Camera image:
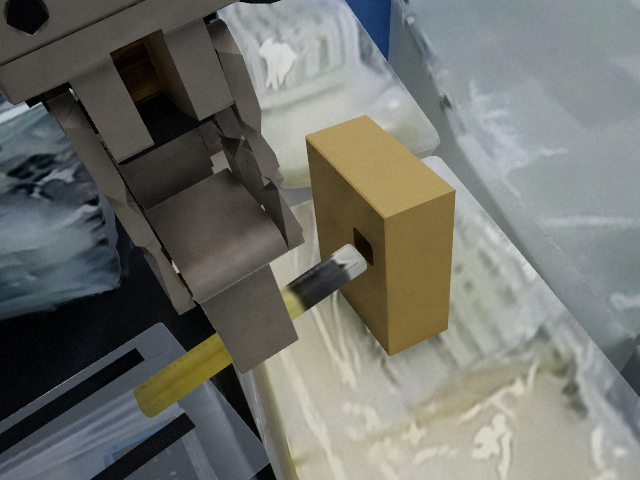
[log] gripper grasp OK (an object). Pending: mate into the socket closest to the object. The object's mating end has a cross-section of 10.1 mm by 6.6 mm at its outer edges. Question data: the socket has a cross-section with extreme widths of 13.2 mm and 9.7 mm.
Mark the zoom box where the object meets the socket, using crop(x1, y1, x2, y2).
crop(260, 190, 430, 360)
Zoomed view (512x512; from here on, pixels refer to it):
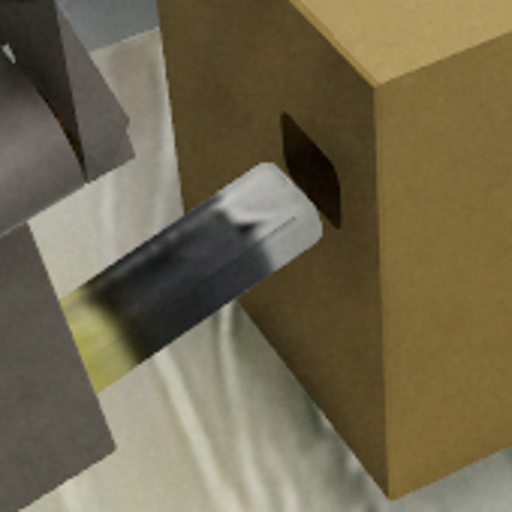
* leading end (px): (299, 195)
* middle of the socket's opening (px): (310, 170)
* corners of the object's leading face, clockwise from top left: (268, 151), (317, 202), (331, 238), (282, 188)
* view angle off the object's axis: 79 degrees
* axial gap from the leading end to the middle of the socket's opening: 3.4 mm
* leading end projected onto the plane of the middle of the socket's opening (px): (326, 183)
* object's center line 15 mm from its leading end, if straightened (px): (176, 246)
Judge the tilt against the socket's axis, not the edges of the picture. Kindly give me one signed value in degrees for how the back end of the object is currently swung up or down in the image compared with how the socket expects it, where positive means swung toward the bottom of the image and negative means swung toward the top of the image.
+12°
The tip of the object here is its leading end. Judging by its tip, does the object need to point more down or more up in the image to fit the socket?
down
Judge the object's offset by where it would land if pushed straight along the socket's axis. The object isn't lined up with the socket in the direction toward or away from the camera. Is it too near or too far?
Too near
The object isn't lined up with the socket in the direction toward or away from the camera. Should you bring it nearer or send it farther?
Farther
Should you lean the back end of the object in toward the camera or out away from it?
toward
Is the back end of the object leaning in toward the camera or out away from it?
away
